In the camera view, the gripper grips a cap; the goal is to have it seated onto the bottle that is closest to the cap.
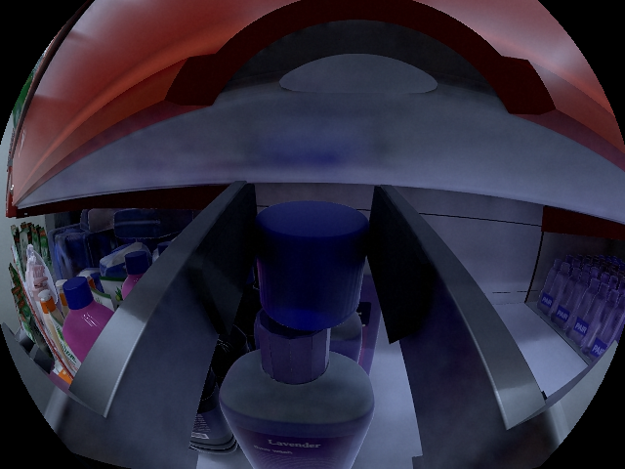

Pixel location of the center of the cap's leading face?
[309, 294]

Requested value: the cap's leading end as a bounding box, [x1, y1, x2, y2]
[260, 268, 358, 331]

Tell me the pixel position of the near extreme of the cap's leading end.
[312, 331]

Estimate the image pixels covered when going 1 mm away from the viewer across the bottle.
1.2

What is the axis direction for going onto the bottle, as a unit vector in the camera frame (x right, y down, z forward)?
[-0.01, 0.98, 0.22]

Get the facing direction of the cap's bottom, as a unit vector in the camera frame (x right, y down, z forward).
[-0.03, 0.92, 0.40]

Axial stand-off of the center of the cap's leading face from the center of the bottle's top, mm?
13.4 mm

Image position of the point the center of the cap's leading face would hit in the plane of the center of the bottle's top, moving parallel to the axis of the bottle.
[309, 321]

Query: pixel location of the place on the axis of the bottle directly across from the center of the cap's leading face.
[292, 289]

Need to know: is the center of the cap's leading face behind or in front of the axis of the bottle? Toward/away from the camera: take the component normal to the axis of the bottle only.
in front

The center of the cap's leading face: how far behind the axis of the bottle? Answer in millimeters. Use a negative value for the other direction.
-4.7

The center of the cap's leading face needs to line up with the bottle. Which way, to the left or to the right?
left

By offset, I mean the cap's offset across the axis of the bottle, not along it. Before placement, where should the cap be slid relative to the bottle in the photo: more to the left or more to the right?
It should be slid more to the left.

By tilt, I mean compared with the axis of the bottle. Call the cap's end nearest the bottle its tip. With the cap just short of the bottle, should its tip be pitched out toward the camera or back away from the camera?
Out toward the camera

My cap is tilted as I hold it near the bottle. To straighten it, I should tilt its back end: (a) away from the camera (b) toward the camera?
a
